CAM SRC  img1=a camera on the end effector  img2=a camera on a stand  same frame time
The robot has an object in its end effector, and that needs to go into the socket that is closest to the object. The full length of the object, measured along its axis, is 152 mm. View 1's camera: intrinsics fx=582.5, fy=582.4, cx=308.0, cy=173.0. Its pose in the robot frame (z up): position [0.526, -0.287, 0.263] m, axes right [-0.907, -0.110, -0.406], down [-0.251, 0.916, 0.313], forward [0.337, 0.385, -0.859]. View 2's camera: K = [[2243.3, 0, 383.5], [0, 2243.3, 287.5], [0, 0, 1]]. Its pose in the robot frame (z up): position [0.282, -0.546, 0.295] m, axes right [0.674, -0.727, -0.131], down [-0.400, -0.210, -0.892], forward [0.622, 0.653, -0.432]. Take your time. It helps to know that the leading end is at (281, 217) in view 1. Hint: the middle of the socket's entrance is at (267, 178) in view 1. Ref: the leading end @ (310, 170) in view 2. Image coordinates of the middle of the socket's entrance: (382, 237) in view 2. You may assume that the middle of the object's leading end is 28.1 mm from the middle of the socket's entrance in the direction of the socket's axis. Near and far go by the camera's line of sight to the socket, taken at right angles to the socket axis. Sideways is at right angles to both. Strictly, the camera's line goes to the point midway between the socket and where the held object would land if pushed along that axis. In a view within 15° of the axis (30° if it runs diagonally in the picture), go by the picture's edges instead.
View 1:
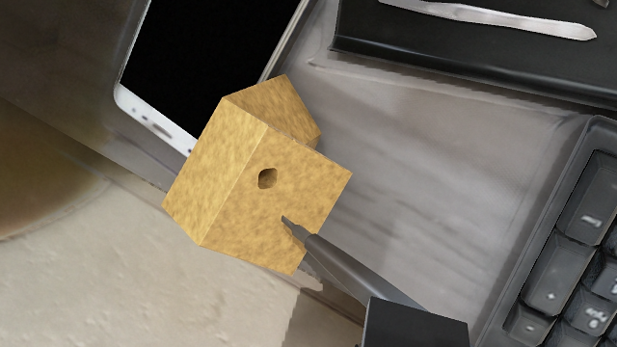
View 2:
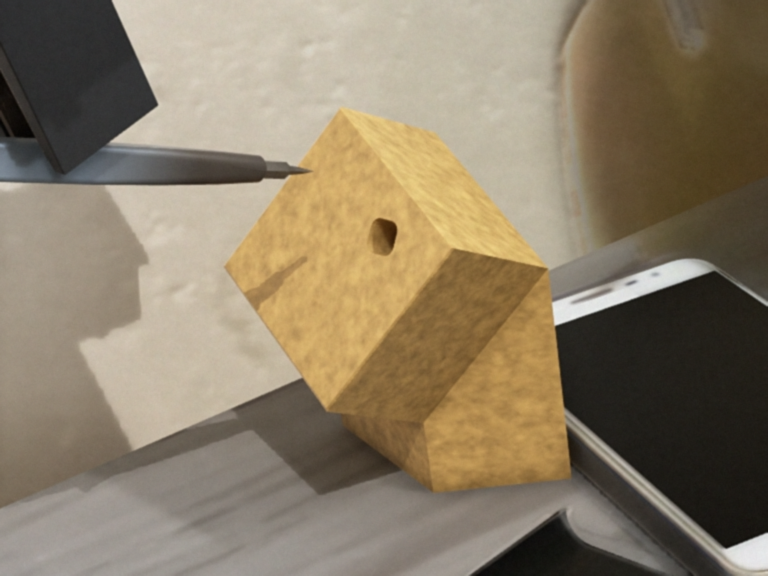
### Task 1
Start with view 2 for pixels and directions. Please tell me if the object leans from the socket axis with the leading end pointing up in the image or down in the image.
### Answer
up

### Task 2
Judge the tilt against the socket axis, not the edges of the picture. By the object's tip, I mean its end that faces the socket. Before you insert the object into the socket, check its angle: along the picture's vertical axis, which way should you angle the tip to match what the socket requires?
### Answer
Down

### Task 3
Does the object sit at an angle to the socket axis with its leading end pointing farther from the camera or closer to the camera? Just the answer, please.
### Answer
closer

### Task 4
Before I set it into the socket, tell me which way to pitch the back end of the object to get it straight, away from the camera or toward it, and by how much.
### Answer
Toward the camera by 8°

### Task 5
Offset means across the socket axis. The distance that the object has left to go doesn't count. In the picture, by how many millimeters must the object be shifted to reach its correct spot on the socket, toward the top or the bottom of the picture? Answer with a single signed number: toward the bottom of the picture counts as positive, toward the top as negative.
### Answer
+11 mm
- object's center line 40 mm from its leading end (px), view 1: (366, 286)
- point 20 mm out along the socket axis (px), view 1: (296, 199)
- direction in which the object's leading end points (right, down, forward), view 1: [-0.67, -0.47, 0.58]
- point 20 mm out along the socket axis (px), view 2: (325, 225)
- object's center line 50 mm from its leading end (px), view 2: (125, 163)
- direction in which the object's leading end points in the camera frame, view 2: [0.76, 0.00, 0.64]
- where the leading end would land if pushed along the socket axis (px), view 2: (390, 189)
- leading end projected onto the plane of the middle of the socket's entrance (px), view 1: (241, 185)

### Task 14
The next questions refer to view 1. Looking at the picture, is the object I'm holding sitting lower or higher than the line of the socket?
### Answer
lower
